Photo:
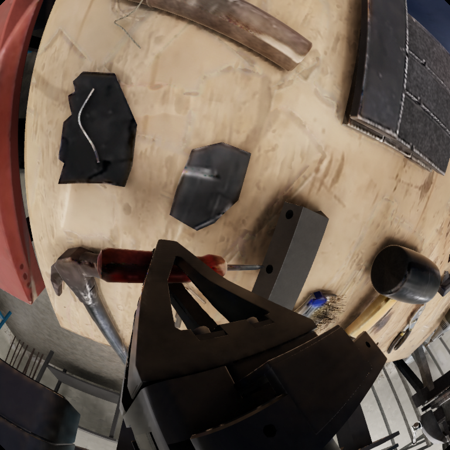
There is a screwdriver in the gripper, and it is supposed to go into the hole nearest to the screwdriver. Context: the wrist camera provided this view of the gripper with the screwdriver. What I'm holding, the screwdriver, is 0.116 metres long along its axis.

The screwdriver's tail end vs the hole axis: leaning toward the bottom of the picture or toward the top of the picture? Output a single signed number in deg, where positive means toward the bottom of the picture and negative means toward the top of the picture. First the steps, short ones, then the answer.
Leading end at (263, 266)
50 mm back along its center line: (209, 267)
If it were straight, that would be at (208, 260)
The difference has a component of 6.6 px toward the bottom of the picture
At about 1.59 px/mm, that's 6.6 / 1.59 = 4.2 mm
Its tail end leans asin(4.2 / 50) = 5° that way, so its leading end points toward the top of the picture
Answer: 5
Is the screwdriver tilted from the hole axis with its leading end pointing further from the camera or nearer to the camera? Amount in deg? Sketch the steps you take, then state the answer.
If it were straight, the screwdriver would be seen about 44° from end-on
It's seen about 42° from end-on
Its tail end leans 44 - 42 = 2° nearer to the camera, so its leading end points further from the camera
Answer: Further, 2 degrees
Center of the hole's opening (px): (269, 269)
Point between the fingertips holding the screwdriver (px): (162, 260)
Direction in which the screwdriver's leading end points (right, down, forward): [0.79, 0.11, 0.60]
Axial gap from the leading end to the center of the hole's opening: 2.8 mm
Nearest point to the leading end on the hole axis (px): (266, 269)
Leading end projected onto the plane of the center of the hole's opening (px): (266, 267)
